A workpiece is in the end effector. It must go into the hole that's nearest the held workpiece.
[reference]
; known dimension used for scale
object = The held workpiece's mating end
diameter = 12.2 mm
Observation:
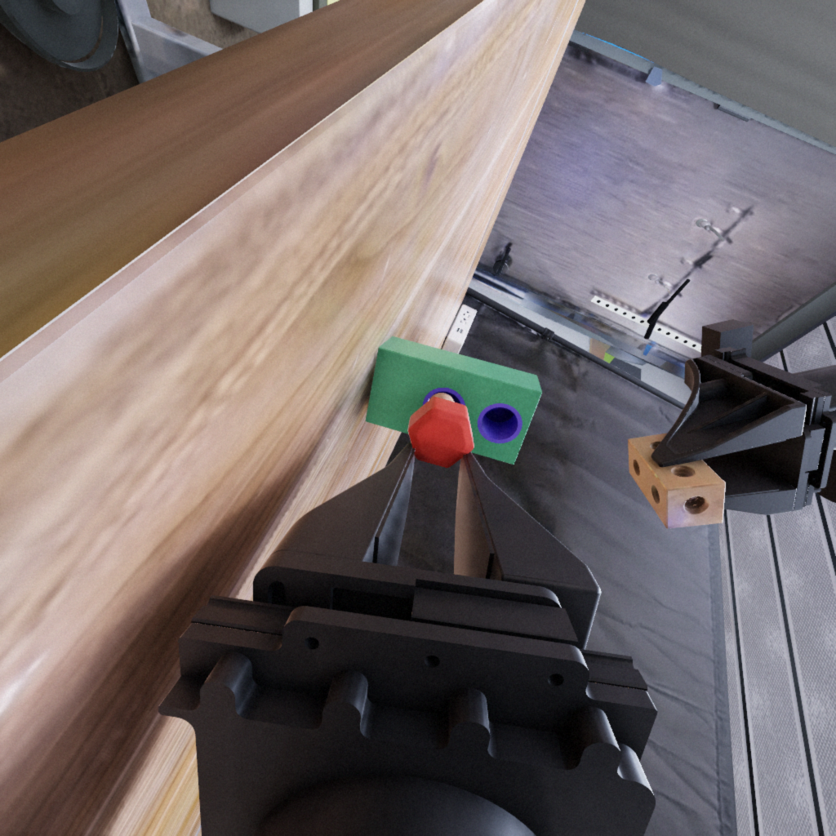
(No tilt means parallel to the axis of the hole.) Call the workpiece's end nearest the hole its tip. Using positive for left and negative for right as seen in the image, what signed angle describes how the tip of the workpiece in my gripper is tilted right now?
8°
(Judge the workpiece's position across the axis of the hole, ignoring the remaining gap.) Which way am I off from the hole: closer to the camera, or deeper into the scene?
Closer to the camera.
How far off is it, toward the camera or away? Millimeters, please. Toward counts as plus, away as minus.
+4 mm
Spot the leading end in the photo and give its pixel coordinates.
[441, 404]
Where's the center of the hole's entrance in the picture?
[443, 408]
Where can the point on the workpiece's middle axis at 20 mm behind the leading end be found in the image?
[441, 423]
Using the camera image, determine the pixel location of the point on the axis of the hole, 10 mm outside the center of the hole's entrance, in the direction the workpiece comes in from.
[441, 416]
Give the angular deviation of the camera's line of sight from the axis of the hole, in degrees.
23
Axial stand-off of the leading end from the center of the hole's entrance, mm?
7 mm
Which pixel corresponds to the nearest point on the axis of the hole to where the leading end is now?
[441, 413]
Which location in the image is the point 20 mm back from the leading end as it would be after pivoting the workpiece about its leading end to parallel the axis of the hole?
[434, 422]
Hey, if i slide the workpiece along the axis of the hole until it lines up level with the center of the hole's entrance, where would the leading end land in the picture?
[443, 399]
